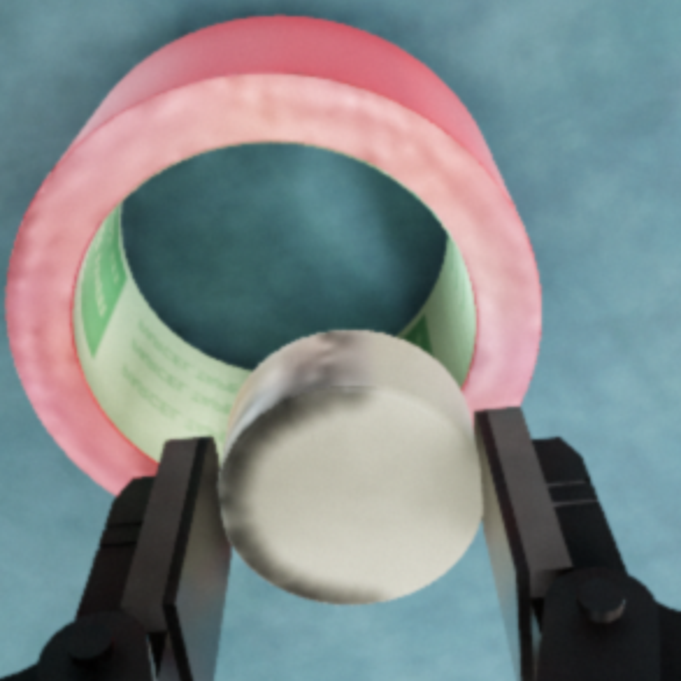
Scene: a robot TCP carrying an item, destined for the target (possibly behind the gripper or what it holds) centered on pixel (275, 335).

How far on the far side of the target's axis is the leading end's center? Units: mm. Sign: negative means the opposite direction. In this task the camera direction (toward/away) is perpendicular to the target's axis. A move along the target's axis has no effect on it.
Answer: 4.9

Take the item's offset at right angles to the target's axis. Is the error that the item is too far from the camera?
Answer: Yes

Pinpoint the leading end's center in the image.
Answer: (349, 435)

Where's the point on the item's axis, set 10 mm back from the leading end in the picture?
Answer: (350, 471)

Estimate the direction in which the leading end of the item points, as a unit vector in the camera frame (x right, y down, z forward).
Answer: [-0.01, -0.39, 0.92]

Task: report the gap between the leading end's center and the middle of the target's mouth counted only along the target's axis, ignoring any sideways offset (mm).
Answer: 24.8

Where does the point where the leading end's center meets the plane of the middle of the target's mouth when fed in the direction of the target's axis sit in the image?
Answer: (346, 359)

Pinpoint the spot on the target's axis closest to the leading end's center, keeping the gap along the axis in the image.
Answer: (268, 408)
